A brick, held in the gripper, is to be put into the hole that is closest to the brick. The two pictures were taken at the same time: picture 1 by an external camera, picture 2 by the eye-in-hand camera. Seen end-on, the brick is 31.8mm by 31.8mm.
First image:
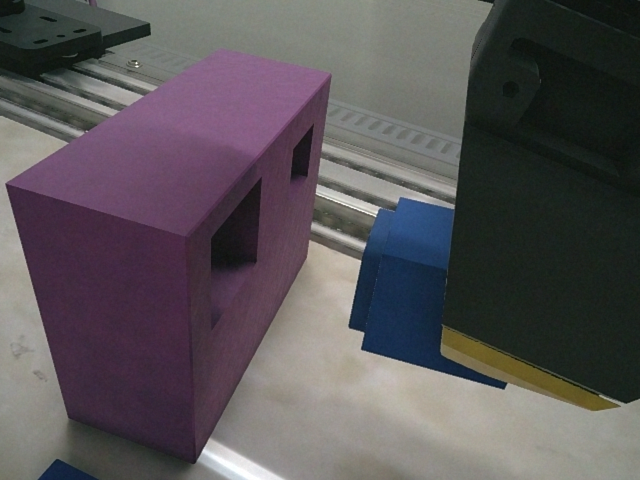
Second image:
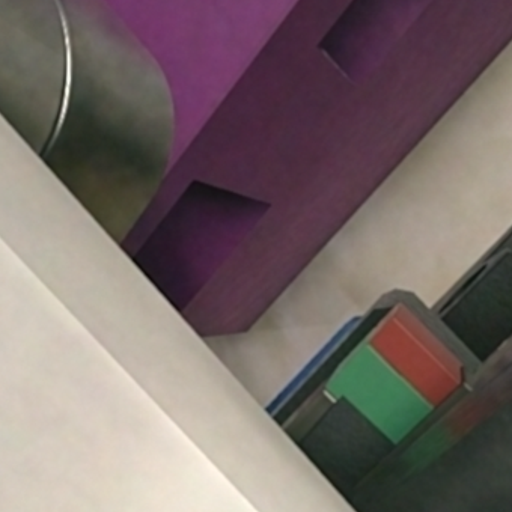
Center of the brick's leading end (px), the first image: x=363, y=266
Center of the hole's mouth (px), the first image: x=237, y=252
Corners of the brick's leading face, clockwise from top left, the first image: x=380, y=203, x=364, y=278, x=346, y=333, x=362, y=252
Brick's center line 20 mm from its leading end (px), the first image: x=435, y=284
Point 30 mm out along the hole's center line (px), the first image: x=339, y=282
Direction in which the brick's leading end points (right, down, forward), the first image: [-0.96, -0.24, 0.15]
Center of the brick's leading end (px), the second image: x=324, y=365
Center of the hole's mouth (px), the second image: x=186, y=255
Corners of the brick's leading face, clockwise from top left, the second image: x=354, y=313, x=386, y=317, x=301, y=405, x=253, y=420
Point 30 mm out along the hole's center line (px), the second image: x=287, y=369
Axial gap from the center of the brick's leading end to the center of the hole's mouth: 35 mm
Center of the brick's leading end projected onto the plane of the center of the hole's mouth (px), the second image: x=202, y=228
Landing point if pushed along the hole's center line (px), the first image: x=247, y=233

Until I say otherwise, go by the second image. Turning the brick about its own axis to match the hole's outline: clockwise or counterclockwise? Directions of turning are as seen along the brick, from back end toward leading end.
Counterclockwise

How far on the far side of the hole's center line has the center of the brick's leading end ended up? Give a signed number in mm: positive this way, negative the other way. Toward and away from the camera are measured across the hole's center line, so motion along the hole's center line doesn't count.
-4

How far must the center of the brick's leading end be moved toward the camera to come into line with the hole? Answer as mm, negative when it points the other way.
-4

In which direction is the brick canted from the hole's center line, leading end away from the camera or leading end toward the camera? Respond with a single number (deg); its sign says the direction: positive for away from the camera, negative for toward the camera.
1

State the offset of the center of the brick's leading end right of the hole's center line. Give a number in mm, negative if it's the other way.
6

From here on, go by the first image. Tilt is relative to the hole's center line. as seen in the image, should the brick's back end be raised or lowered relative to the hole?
it should be lowered.

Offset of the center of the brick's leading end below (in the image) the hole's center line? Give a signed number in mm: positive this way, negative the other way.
-6

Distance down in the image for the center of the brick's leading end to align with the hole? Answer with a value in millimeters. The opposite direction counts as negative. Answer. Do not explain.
6
